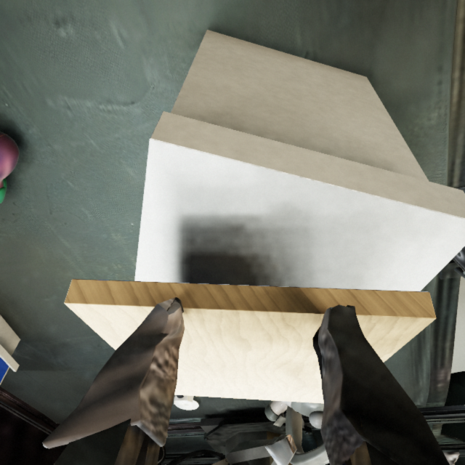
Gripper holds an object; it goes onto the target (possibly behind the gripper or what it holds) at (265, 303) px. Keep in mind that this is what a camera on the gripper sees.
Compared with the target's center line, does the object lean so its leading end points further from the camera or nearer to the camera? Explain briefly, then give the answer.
If it were straight, the object would be seen about 61° from end-on
It's seen about 75° from end-on
Its tail end leans 75 - 61 = 14° further from the camera, so its leading end points nearer to the camera
Answer: Nearer
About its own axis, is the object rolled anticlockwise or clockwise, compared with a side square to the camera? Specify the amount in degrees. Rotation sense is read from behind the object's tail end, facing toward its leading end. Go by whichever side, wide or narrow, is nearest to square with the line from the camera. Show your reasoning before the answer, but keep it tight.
Across its leading end, its midline runs from (135, 347) to (363, 358)
Square to the camera, that would run from (134, 346) to (363, 359)
So it's rolled about 1° anticlockwise
Answer: Anticlockwise, 1 deg
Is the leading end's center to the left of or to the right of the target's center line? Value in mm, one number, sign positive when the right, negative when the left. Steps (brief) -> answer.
Leading end at (246, 352), target at (265, 303)
Gap along the axis ≈ 24.8 mm
Pushed straight on, it lands at (248, 301)
Its miss has a component of 16.5 px to the left
Scale that way ≈ 2.25 px/mm
Offset = 16.5 / 2.25 = 7.3 mm
Answer: -7.3
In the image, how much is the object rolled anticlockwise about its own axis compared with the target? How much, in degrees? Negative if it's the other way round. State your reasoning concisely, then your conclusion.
Across its leading end, its midline runs from (135, 347) to (363, 358)
Matched to the target, that would run from (130, 337) to (351, 366)
So it's rolled about 16° anticlockwise
Answer: 16
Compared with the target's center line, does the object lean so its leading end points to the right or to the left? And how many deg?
Right, 1 deg
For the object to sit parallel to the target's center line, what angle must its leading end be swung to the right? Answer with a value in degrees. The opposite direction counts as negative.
-1
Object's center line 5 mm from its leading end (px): (246, 366)
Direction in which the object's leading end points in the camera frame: [0.06, -0.83, 0.55]
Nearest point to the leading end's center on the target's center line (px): (265, 355)
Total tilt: 14 deg
